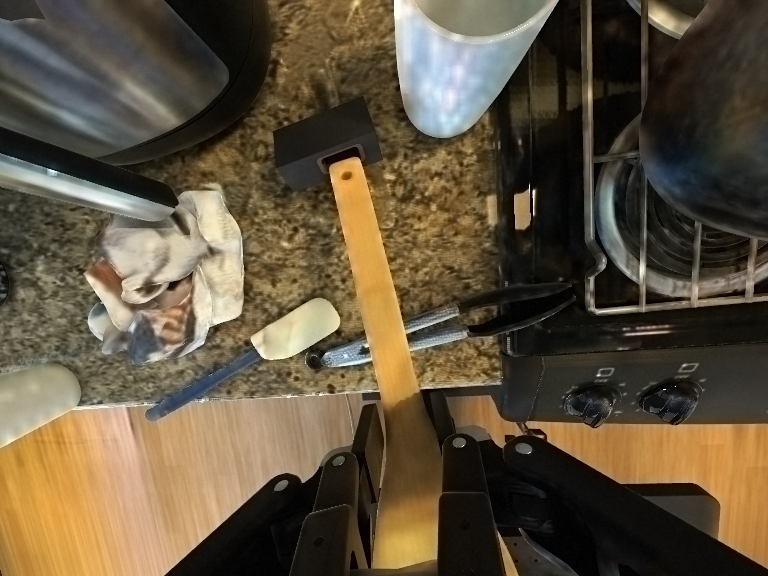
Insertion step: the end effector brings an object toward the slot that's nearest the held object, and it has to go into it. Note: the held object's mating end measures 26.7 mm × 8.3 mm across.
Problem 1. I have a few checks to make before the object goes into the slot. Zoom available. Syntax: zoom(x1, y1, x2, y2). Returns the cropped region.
zoom(300, 130, 430, 260)
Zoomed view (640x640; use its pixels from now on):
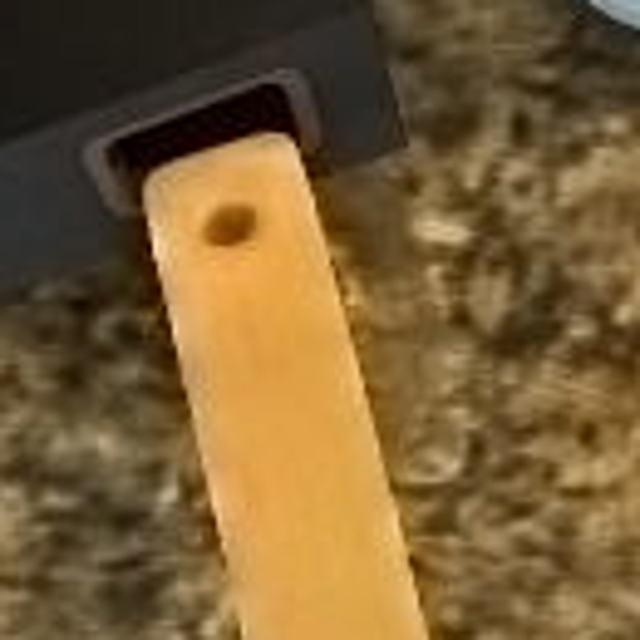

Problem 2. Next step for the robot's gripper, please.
Twist the object 2° counterclockwise, as seen from its back end. Then guide it straight in.
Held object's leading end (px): [218, 162]
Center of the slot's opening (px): [204, 146]
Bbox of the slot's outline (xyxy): [98, 76, 306, 211]
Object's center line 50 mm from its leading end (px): [274, 391]
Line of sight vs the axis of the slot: 37°
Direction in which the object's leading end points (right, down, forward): [-0.23, -0.88, 0.41]
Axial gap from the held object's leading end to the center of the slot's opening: 4.2 mm
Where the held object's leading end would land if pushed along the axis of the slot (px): [214, 146]
